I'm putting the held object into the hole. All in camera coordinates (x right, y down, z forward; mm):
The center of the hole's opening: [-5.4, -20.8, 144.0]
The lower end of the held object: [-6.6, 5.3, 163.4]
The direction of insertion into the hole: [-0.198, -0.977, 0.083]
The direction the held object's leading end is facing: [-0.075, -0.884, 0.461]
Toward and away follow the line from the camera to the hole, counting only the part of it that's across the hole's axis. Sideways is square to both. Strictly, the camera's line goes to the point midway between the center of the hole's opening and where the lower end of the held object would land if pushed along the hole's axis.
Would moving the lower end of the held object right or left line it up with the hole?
right

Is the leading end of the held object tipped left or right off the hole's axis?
right

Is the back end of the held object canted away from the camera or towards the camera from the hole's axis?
towards

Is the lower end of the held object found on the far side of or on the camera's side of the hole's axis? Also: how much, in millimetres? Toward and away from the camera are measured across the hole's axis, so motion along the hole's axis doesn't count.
21.5 mm to the far side
